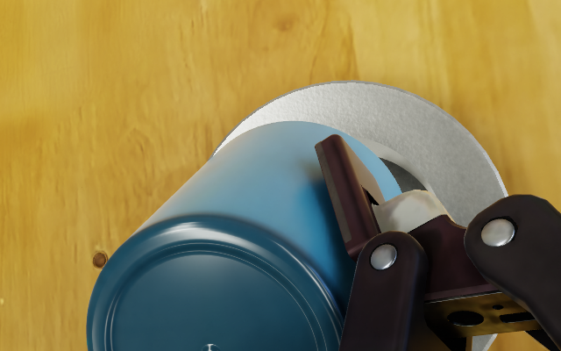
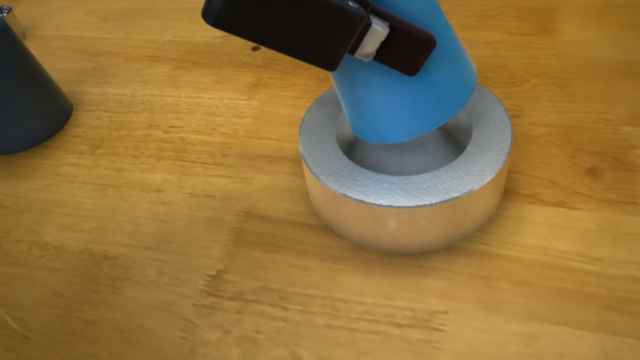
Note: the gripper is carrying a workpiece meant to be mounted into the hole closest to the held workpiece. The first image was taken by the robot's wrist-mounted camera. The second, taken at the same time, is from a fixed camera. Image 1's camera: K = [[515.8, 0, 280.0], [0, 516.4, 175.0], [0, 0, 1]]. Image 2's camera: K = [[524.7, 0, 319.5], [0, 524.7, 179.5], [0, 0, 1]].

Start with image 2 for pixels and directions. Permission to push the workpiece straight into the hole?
Not yet. Swing the workpiece's rear end 21 deg right, pivoting on its leading end. Shift the workpiece 4.6 mm left and 9.2 mm toward the camera. Then guide it straight in.
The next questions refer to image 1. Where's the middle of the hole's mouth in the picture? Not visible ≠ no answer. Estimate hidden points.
[333, 241]
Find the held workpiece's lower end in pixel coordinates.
[295, 233]
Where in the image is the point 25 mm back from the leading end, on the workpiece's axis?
[278, 257]
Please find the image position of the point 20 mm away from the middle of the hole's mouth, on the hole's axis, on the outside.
[320, 237]
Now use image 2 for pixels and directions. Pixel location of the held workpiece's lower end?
[410, 95]
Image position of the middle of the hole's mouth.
[402, 126]
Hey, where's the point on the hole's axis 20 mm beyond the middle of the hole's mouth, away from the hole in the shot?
[402, 99]
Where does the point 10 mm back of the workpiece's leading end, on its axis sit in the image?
[403, 82]
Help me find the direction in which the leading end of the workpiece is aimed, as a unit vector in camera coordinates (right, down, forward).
[0.46, 0.65, 0.60]
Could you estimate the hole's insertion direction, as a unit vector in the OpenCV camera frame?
[0.12, 0.68, 0.72]
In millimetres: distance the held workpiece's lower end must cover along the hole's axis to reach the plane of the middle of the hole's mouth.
15.3 mm
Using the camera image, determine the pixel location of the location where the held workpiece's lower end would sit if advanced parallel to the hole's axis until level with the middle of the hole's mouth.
[410, 116]
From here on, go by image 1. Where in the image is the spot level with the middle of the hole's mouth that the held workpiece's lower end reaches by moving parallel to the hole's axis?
[306, 236]
